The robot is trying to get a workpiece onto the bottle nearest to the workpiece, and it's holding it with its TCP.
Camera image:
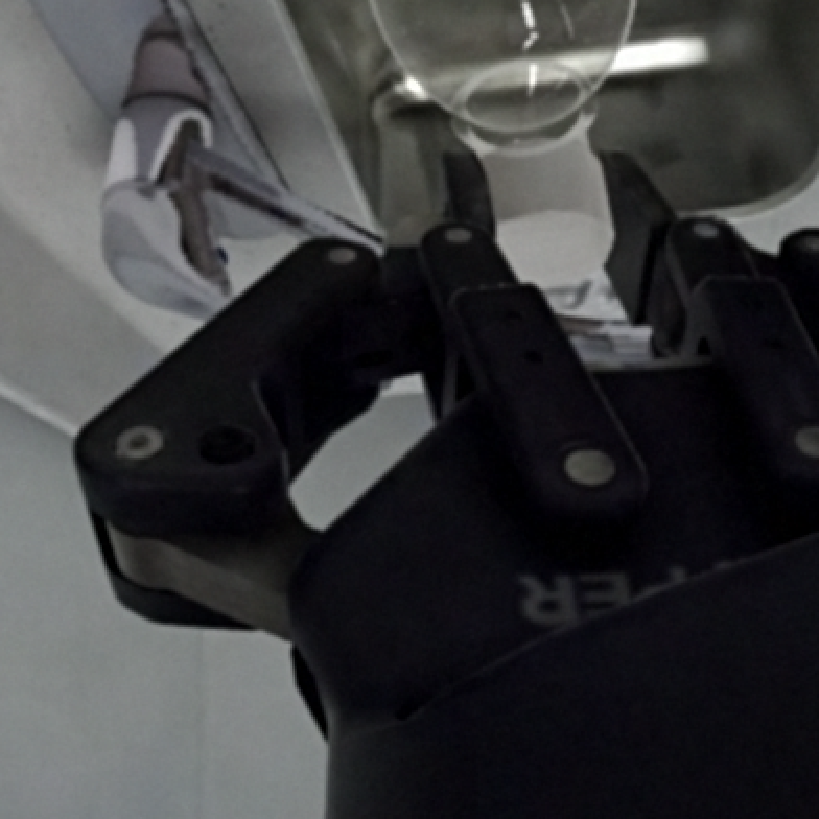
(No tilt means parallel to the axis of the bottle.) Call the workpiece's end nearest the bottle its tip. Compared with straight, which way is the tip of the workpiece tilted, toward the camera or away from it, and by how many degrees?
Away from the camera, 4°
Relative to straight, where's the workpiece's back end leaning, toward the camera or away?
It's leaning toward the camera.
